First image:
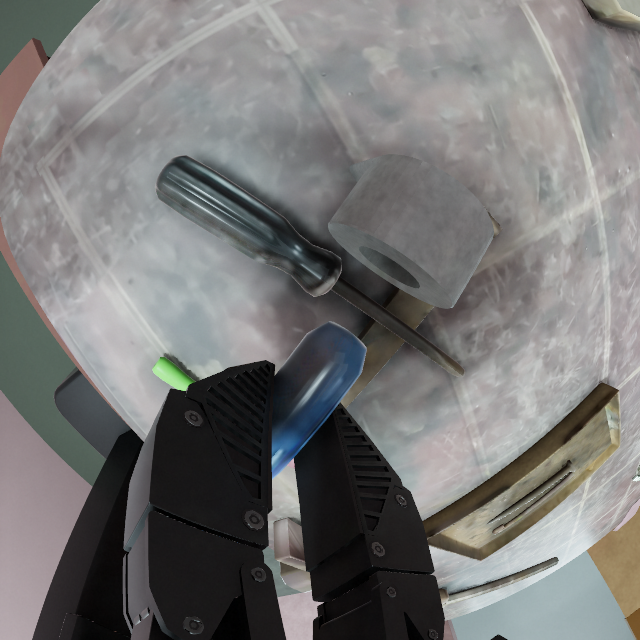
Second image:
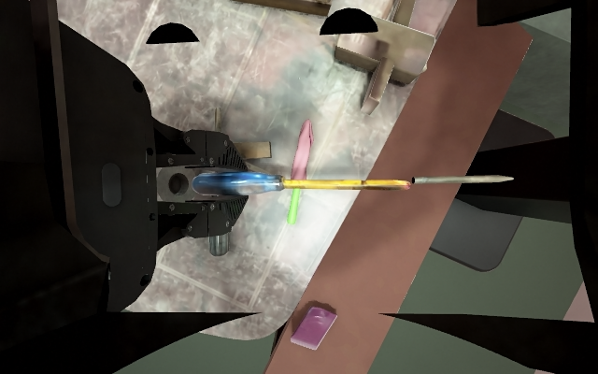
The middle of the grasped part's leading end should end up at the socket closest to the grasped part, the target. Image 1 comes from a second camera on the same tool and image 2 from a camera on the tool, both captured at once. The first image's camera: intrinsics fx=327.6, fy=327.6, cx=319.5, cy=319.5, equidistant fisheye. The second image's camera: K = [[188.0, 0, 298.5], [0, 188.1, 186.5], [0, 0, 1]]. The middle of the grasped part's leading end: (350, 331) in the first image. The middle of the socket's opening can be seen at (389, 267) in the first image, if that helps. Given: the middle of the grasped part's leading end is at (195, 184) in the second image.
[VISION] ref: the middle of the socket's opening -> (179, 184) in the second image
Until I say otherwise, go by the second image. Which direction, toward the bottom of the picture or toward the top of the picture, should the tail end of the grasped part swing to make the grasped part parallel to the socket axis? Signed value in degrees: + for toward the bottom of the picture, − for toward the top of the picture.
1
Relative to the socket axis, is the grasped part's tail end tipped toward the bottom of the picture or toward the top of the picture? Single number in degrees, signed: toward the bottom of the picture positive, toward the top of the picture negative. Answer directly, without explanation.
-1
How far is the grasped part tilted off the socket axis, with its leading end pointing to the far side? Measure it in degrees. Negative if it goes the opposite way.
-9
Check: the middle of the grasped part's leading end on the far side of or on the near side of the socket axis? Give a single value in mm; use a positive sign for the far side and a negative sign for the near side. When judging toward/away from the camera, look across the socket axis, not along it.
-3
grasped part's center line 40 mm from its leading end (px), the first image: (285, 416)
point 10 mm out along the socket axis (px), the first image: (373, 291)
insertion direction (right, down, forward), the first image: [0.56, -0.83, -0.04]
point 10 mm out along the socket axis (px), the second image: (186, 184)
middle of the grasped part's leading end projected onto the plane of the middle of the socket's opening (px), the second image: (176, 184)
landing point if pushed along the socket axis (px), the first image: (392, 268)
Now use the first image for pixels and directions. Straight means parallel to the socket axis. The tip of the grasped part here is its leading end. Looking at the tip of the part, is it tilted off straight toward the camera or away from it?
Toward
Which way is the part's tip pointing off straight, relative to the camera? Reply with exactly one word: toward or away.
toward
